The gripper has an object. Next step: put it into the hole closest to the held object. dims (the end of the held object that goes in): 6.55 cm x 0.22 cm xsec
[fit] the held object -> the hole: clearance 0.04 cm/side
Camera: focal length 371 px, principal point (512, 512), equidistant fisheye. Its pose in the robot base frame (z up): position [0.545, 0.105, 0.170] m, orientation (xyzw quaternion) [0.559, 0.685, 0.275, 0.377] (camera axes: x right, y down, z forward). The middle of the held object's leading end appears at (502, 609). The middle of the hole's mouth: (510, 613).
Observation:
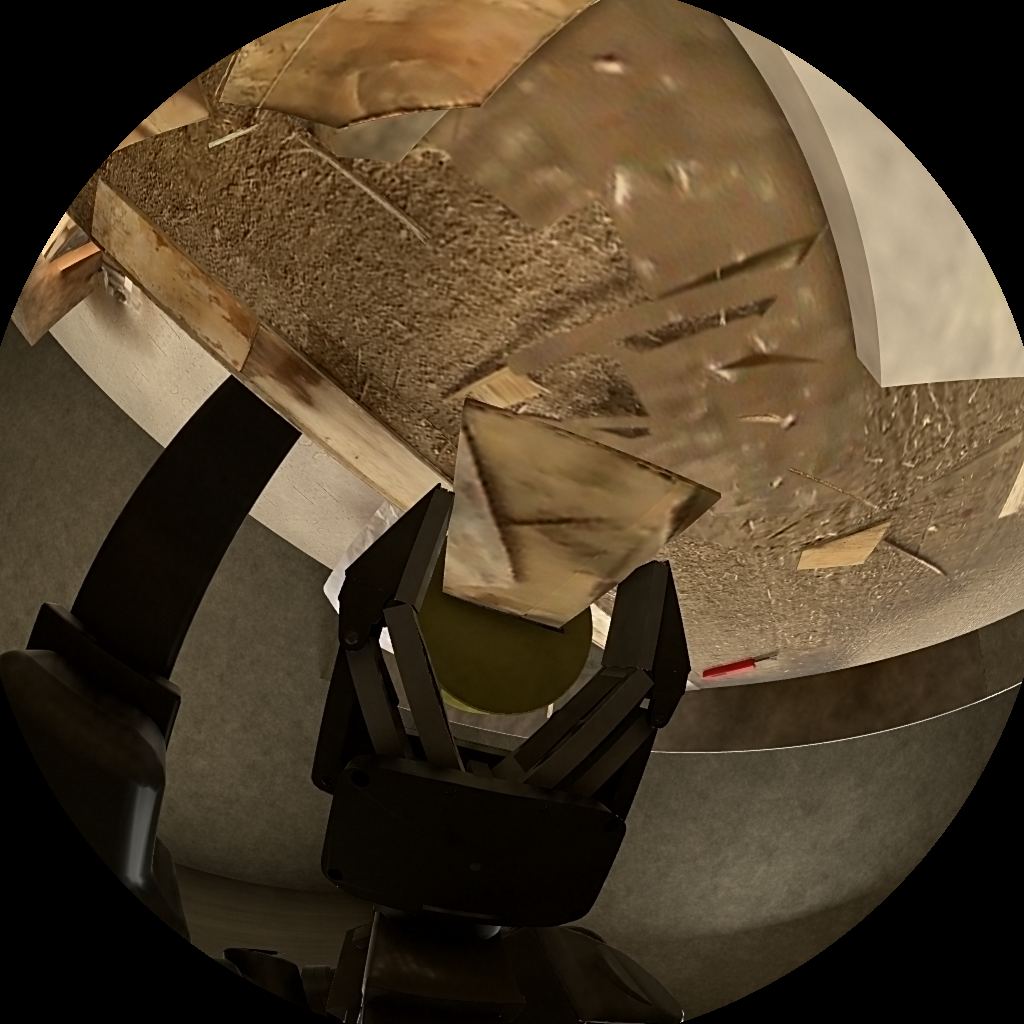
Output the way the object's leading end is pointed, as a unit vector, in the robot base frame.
[0.98, -0.17, 0.12]

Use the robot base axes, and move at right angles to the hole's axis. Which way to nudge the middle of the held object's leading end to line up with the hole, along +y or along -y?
+y

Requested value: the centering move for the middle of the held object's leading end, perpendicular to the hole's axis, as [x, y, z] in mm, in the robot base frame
[2.4, 7.0, -2.2]

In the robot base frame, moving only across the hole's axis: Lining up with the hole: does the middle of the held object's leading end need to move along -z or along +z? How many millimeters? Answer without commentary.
2 mm -z

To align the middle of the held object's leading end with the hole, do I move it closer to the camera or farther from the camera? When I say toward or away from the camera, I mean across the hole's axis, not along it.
farther

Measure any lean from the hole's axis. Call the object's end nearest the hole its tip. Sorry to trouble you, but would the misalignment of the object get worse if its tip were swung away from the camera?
Yes

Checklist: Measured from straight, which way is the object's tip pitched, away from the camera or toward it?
The tip is pitched 2° away from the camera.

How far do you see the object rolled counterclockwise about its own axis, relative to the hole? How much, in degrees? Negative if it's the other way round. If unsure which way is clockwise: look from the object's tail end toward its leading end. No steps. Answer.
-2

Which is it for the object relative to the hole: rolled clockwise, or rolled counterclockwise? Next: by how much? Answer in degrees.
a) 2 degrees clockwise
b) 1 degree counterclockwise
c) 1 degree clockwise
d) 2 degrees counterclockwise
a
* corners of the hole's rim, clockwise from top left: (451, 589), (564, 629), (563, 634), (449, 595)
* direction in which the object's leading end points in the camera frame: [-0.28, 0.60, 0.75]
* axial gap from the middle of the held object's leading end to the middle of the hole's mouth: 8 mm
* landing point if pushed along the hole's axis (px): (496, 613)
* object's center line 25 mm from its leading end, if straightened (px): (524, 596)
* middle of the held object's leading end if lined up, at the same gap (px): (516, 610)
